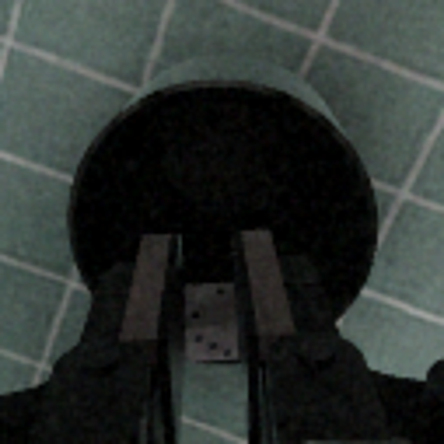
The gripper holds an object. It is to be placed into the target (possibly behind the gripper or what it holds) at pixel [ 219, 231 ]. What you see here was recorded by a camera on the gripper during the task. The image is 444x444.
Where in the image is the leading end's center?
(210, 298)
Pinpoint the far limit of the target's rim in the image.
(204, 358)
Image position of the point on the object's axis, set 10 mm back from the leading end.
(212, 340)
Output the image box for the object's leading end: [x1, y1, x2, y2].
[179, 277, 241, 318]
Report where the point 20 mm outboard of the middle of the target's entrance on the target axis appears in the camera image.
(215, 268)
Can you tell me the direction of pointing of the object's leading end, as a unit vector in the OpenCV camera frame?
[0.00, -0.64, 0.77]
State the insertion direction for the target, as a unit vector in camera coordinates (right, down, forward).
[0.10, -0.31, 0.94]
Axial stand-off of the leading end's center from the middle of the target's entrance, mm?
34 mm
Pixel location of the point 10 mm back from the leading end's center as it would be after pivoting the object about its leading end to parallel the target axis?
(207, 325)
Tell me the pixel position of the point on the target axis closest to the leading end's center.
(211, 299)
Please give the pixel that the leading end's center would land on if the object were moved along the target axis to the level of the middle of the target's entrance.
(219, 230)
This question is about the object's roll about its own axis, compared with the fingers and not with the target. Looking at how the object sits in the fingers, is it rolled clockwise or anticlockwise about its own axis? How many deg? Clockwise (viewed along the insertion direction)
anticlockwise, 4 degrees
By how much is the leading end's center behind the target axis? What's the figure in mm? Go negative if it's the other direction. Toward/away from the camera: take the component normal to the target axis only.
0
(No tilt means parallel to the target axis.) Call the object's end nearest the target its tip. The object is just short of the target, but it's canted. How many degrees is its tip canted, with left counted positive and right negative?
+7°
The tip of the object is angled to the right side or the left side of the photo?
It is angled to the left side.
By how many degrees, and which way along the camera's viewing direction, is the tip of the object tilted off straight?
21° toward the camera
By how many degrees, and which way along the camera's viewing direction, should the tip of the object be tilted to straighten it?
21° away from the camera
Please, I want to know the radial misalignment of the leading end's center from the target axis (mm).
0 mm
